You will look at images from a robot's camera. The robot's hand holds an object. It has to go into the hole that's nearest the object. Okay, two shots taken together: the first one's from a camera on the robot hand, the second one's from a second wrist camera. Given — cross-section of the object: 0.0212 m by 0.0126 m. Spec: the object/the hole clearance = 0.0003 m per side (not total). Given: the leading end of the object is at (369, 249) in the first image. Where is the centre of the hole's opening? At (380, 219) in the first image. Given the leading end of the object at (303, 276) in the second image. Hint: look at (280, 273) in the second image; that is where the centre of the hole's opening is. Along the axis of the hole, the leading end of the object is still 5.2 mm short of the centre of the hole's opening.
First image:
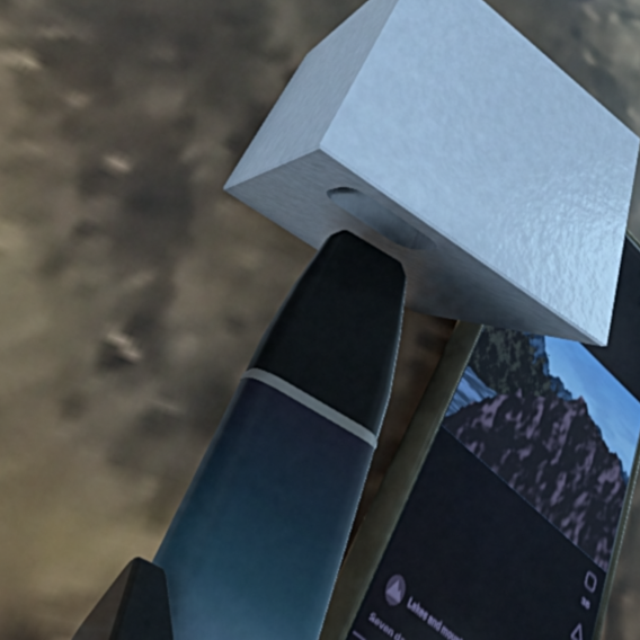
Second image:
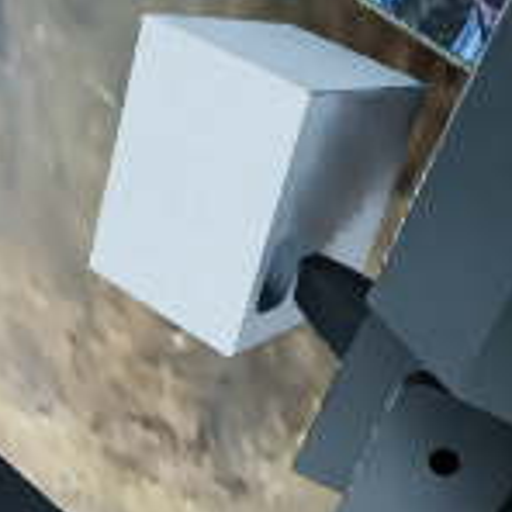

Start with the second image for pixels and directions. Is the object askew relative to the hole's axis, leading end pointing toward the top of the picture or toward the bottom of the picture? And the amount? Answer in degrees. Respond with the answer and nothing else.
up, 8 degrees
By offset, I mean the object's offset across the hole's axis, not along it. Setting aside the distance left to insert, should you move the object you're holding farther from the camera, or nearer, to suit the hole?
Nearer
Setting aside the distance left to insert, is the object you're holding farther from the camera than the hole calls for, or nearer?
Farther
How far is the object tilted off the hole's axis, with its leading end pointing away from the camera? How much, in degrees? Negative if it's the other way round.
8
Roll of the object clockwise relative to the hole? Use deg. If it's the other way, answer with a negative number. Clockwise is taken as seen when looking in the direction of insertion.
-12
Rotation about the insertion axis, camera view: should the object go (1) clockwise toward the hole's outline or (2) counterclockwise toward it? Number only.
1
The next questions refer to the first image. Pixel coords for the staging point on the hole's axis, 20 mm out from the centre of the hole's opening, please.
(333, 326)
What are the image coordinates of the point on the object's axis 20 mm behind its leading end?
(326, 359)
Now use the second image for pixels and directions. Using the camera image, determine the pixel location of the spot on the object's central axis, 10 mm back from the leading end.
(331, 298)
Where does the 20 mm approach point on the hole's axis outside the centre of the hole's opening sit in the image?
(346, 311)
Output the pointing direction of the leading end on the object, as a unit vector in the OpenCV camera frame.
[-0.72, -0.51, 0.48]
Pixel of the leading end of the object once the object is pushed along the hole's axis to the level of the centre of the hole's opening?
(287, 266)
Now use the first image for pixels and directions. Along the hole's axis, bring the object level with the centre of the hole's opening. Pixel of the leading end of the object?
(380, 224)
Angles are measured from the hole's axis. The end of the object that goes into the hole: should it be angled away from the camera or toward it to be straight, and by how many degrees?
Toward the camera, 11°
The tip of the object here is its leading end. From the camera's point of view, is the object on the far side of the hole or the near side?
The far side
